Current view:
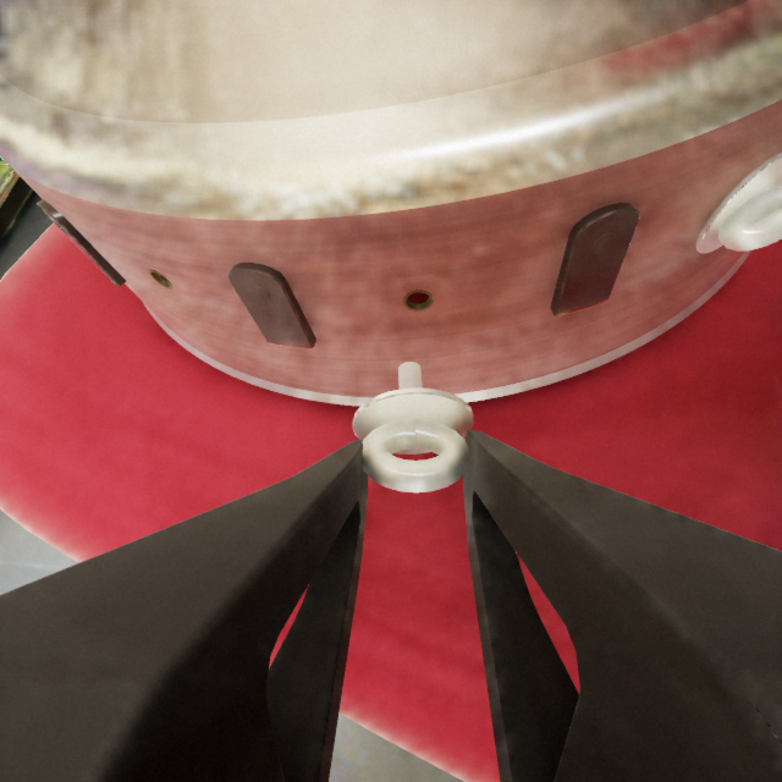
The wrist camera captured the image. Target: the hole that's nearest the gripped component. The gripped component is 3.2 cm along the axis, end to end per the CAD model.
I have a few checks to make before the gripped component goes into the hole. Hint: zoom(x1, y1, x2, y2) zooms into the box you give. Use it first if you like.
zoom(320, 250, 590, 520)
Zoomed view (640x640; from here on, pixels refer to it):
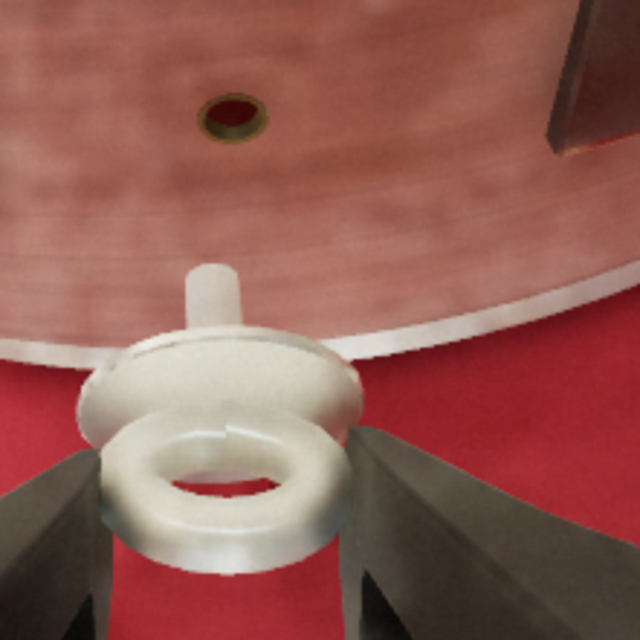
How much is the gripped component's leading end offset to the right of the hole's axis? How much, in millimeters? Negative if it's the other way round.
-3
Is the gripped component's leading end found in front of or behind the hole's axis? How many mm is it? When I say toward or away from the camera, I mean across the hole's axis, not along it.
Behind, 3 mm
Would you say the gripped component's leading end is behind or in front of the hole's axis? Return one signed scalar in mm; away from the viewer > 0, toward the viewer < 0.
3
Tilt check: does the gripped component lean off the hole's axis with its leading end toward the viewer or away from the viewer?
Away
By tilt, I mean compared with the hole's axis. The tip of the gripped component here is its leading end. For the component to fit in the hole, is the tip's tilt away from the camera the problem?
Yes
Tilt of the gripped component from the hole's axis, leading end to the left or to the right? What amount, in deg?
Left, 1 deg
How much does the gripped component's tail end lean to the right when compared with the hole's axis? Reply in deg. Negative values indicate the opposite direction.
1
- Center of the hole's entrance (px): [233, 121]
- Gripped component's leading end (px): [212, 280]
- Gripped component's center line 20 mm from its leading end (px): [222, 450]
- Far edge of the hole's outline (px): [233, 140]
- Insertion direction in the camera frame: [-0.01, -0.87, 0.49]
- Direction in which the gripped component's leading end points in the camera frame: [-0.02, -0.82, 0.57]
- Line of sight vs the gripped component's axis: 52 deg
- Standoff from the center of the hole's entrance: 19 mm
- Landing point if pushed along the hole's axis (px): [207, 137]
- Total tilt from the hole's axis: 5 deg
